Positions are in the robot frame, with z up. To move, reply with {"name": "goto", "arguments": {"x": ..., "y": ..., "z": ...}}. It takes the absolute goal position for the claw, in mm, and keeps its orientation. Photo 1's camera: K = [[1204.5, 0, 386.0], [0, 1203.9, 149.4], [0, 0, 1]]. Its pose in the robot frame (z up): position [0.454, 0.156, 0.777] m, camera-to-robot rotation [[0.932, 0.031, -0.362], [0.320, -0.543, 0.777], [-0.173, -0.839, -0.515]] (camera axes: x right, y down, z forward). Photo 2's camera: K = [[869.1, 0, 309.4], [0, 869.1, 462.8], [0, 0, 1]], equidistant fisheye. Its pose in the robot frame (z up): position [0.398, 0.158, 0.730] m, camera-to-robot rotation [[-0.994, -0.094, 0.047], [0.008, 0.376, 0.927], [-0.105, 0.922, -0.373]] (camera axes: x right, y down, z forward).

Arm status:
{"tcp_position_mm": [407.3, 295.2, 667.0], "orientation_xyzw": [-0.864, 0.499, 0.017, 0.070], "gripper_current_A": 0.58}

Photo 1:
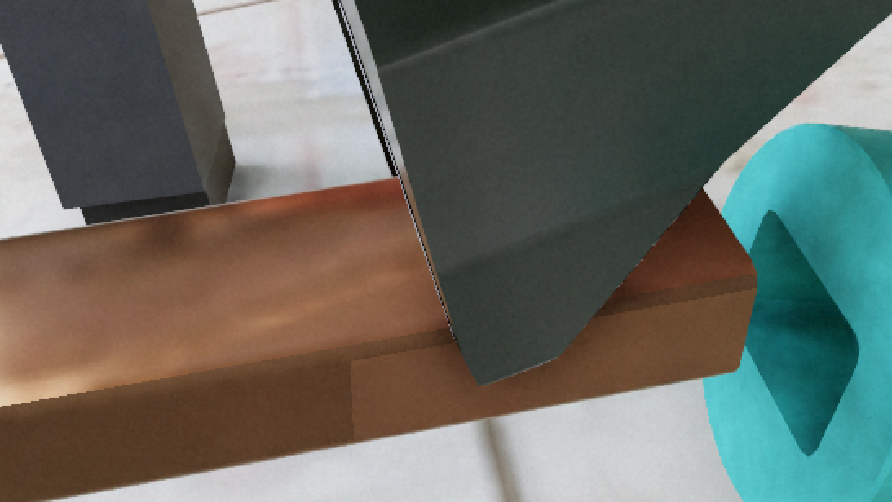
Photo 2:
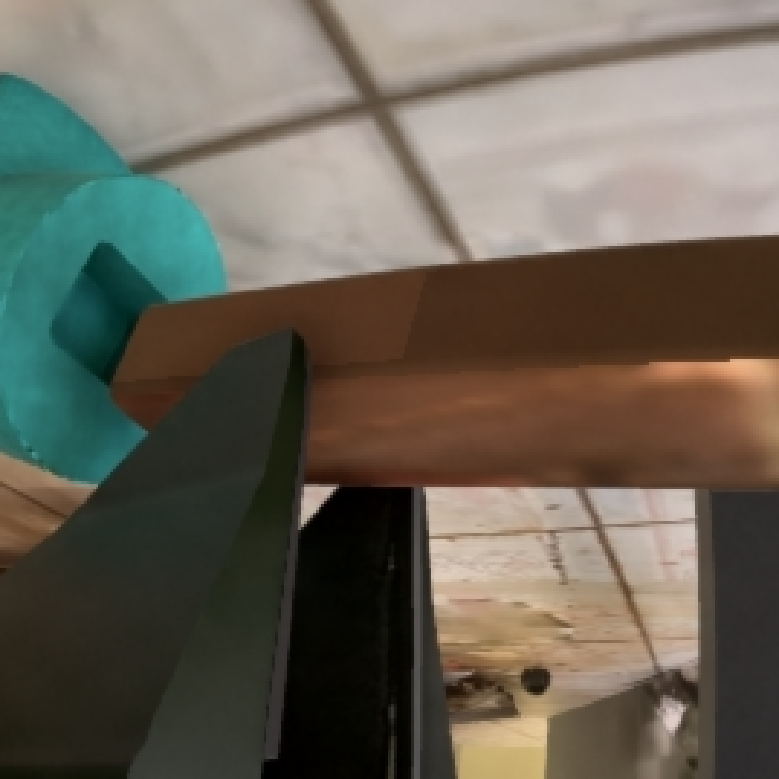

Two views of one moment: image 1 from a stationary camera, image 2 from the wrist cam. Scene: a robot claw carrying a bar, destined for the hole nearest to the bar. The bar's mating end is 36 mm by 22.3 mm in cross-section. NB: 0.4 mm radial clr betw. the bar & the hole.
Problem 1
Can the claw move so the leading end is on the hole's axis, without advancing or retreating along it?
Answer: {"name": "goto", "arguments": {"x": 408.1, "y": 287.0, "z": 659.3}}

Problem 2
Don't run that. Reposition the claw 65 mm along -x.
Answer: {"name": "goto", "arguments": {"x": 342.3, "y": 295.2, "z": 667.0}}
